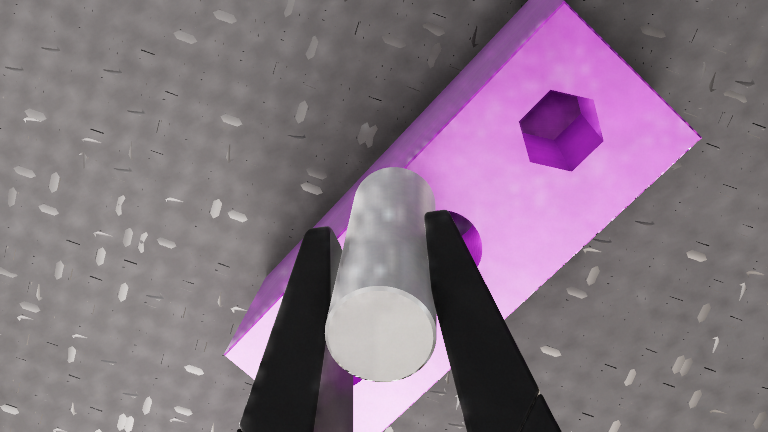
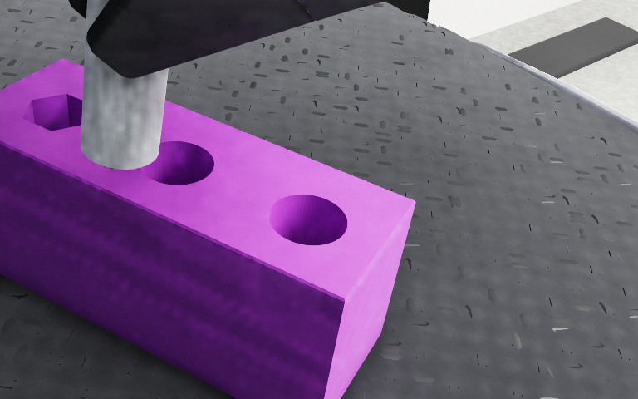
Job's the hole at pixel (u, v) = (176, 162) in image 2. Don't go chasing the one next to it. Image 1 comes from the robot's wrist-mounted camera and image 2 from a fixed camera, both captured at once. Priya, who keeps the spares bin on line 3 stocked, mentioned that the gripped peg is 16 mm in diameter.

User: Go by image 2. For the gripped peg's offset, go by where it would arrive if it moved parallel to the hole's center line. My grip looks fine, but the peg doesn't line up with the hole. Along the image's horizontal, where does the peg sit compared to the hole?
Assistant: To the left of it.

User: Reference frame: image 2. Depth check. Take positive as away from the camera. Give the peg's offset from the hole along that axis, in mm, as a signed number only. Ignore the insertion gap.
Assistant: -10

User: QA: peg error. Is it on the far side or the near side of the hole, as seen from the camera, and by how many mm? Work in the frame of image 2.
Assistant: Near side, 10 mm

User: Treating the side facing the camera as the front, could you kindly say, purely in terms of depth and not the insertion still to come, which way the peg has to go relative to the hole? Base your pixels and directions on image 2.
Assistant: Toward the back

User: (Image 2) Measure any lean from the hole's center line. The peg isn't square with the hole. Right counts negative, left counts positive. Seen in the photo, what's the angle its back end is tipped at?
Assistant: -5°

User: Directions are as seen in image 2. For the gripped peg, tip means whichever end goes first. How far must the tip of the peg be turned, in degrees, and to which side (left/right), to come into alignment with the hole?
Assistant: 5 degrees, right
